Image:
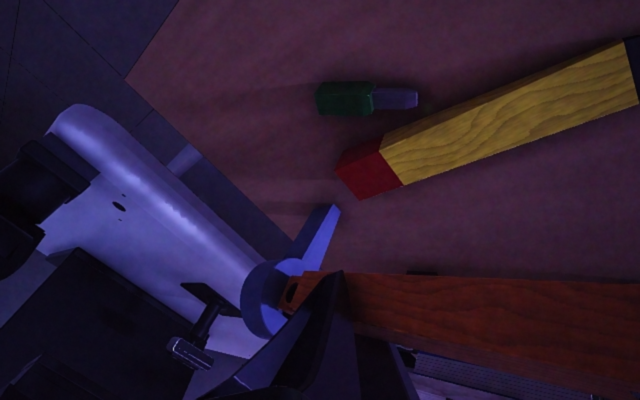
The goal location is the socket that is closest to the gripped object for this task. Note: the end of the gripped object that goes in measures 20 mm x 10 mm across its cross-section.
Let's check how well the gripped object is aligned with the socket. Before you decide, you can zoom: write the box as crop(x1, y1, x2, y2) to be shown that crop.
crop(240, 230, 360, 350)
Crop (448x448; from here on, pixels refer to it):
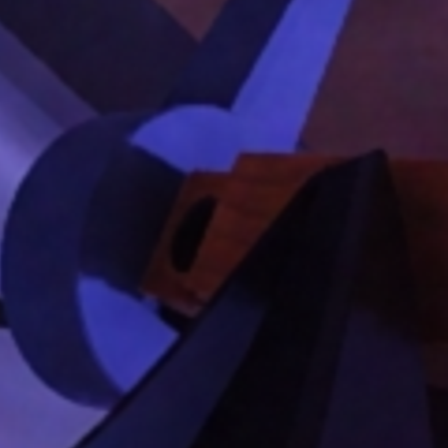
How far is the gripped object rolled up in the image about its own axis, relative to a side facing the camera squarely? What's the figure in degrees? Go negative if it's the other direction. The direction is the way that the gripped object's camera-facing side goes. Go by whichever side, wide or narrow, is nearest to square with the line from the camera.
16
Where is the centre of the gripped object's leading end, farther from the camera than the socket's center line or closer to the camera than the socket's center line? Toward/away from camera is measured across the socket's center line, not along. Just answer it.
Closer
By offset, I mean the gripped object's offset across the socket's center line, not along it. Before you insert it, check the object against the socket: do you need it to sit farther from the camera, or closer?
Farther
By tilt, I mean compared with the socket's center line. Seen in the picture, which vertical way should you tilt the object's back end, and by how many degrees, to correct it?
Up, 4°
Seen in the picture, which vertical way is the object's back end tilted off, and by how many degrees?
Down, 4°
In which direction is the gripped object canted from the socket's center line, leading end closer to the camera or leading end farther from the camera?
Farther
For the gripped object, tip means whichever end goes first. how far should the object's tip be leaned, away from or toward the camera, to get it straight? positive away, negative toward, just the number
-7°
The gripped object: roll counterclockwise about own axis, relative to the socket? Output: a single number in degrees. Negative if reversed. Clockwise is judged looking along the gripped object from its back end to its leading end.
9
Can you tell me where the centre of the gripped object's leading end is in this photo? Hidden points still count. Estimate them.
[183, 241]
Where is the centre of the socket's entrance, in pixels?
[204, 258]
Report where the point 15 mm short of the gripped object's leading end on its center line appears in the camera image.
[236, 249]
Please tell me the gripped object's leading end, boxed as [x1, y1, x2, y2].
[135, 171, 228, 312]
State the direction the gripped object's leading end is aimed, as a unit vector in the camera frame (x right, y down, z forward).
[-0.59, 0.15, 0.79]
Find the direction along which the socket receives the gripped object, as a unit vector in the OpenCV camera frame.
[-0.69, 0.20, 0.69]
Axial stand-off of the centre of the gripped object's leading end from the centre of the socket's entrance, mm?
1.9 mm
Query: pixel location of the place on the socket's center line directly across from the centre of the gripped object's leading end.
[211, 258]
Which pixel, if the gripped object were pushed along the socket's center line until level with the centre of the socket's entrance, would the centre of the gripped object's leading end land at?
[176, 241]
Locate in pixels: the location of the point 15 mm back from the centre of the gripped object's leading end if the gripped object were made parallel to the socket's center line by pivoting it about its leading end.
[246, 241]
